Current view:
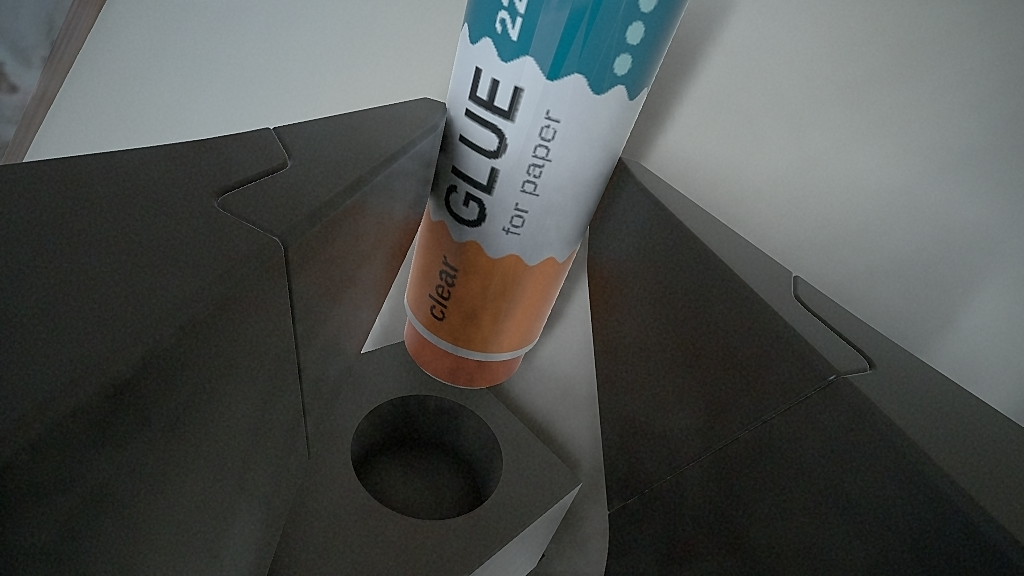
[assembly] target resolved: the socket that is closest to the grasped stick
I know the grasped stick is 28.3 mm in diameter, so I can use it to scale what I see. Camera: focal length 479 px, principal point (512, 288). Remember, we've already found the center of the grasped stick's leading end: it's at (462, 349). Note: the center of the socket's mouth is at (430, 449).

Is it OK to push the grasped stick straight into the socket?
Not yet. Swing the grasped stick's tail end 6 degrees away from the viewer, pivoting on its leading end. Move the grasped stick 18.6 mm toward the viewer. Then slide it straight in.
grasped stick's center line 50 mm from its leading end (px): (534, 126)
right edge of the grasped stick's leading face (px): (513, 364)
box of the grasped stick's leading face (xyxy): [407, 312, 513, 391]
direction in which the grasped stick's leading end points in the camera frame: [-0.29, 0.77, 0.56]
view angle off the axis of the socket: 41 degrees

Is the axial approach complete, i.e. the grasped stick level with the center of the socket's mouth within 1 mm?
no
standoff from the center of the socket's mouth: 11.2 mm
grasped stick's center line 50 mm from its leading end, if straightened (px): (533, 118)
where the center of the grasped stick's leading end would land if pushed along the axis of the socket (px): (450, 386)
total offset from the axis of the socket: 18.6 mm
